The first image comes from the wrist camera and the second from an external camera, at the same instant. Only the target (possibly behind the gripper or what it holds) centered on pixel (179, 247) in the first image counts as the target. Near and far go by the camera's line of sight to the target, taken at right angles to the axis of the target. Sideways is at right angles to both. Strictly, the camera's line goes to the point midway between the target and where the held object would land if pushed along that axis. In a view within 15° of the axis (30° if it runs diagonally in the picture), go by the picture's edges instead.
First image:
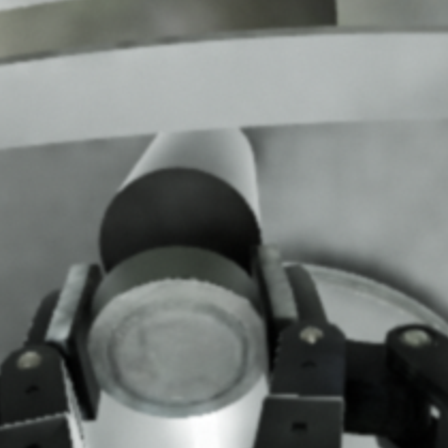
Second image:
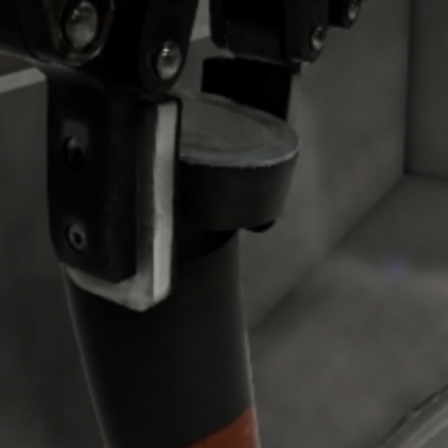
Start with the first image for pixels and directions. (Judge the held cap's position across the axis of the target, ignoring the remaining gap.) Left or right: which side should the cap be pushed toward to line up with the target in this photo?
left

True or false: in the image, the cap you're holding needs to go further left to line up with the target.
True

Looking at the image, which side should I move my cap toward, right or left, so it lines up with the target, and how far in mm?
Left, 3.1 mm

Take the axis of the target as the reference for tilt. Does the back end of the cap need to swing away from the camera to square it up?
No

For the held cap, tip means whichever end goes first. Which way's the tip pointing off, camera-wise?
Toward the camera.

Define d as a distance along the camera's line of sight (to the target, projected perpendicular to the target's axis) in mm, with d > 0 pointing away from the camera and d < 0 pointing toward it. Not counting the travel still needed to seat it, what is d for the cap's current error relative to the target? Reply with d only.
12.7

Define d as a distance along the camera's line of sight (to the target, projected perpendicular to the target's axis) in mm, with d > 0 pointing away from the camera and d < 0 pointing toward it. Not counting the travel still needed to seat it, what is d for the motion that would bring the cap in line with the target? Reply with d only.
-12.7

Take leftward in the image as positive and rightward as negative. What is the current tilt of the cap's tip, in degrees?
8°
